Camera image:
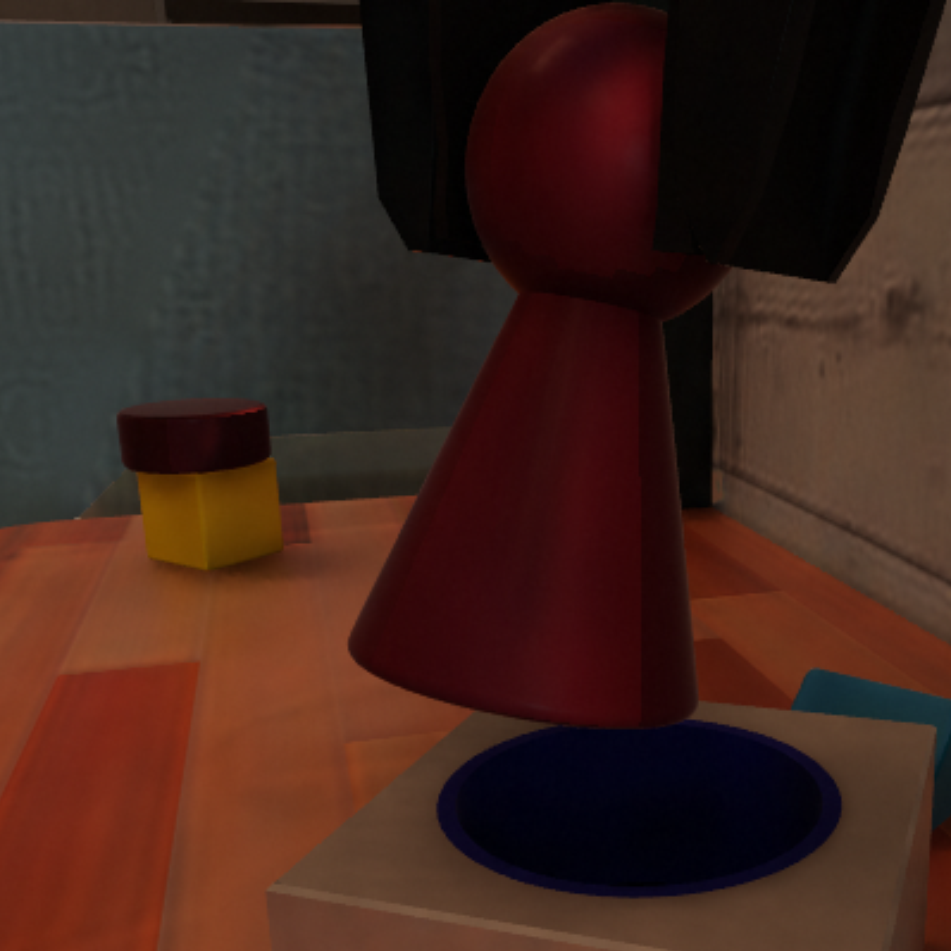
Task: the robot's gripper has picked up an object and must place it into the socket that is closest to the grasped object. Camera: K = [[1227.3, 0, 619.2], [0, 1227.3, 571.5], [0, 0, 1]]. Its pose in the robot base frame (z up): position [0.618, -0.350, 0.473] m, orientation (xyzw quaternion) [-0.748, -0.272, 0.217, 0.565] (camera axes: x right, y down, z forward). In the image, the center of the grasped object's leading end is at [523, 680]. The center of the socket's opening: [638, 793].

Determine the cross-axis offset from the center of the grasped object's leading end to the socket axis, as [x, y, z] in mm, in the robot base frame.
[9.2, 8.7, 0.0]
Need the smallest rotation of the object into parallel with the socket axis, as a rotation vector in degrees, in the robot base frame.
[15, -3, 0]
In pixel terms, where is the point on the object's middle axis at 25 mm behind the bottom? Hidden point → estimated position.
[564, 457]
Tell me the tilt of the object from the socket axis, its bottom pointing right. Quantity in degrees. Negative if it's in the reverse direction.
-12
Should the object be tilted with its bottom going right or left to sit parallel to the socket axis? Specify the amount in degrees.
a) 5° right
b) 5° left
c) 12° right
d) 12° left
c
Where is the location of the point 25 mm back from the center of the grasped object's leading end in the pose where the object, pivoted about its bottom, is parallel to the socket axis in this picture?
[514, 457]
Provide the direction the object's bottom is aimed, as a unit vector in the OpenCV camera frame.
[-0.19, 0.98, 0.11]
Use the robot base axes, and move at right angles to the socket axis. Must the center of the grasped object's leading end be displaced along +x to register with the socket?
yes
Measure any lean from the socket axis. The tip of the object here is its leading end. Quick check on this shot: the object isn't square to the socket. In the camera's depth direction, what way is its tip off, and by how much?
Toward the camera, 9°
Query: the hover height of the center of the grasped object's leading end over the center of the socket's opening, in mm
14.2
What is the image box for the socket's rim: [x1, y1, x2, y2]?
[456, 723, 821, 886]
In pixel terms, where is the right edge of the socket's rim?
[819, 787]
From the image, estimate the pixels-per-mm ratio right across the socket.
8.7
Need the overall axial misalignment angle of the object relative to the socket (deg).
15
